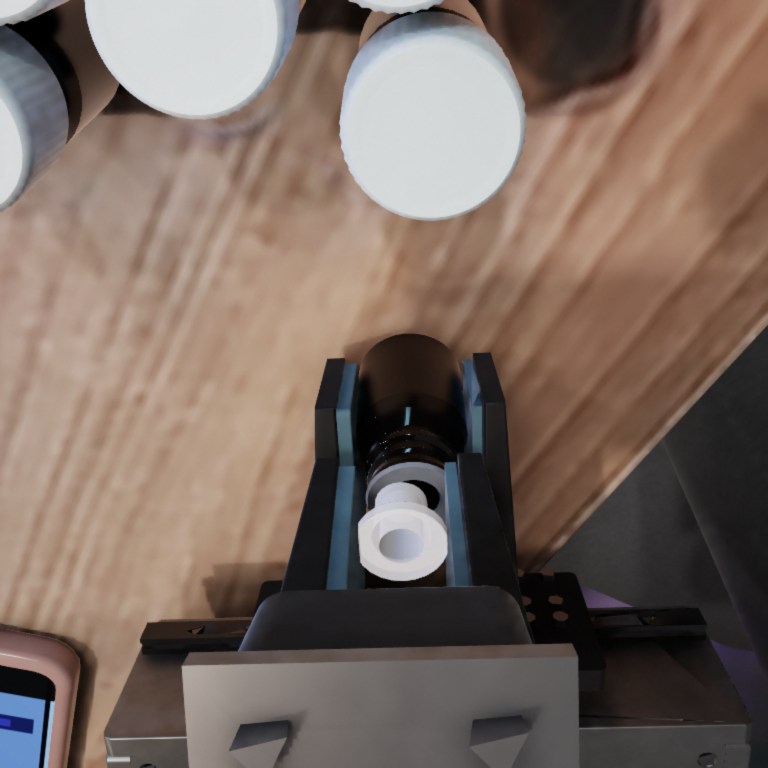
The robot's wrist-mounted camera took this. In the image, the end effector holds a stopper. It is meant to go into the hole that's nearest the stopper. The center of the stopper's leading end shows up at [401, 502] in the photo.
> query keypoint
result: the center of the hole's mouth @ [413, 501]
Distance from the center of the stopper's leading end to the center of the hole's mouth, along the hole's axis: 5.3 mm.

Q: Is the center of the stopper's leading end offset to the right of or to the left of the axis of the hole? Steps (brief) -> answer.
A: Leading end at [401, 502], hole at [413, 501]
Gap along the axis ≈ 5.3 mm
Pushed straight in, it lands at [400, 484]
Its miss has a component of 11.9 px to the left
Scale that way ≈ 5.01 px/mm
Offset = 11.9 / 5.01 = 2.4 mm
Final answer: left

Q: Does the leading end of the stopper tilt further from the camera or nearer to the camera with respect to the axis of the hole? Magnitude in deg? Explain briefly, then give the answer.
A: If it were straight, the stopper would be seen about 43° from end-on
It's seen about 39° from end-on
Its back end leans 43 - 39 = 4° nearer to the camera, so its leading end points further from the camera
Final answer: 4° further

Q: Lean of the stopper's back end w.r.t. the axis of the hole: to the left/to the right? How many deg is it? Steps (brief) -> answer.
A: Leading end at [401, 502]
10 mm back along its center line: [401, 537]
If it were straight, that would be at [401, 540]
The difference has a component of 0.1 px to the right
At about 5.5 px/mm, that's 0.1 / 5.5 = 0.0 mm
Its back end leans asin(0.0 / 10) = 0° that way
Final answer: 0°

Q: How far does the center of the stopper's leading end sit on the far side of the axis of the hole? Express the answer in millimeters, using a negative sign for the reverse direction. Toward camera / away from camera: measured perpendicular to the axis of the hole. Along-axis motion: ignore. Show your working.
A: Leading end at [401, 502], hole at [413, 501]
Gap along the axis ≈ 5.3 mm
Pushed straight in, it lands at [400, 484]
Its miss has a component of 17.6 px nearer to the camera
Scale that way ≈ 3.72 px/mm
Offset = 17.6 / 3.72 = 4.7 mm
Final answer: -4.7

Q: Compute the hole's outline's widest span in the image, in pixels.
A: 54

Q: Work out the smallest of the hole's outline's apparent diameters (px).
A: 39

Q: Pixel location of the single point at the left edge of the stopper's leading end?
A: [374, 503]

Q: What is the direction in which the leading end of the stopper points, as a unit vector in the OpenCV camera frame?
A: [0.01, -0.50, 0.86]
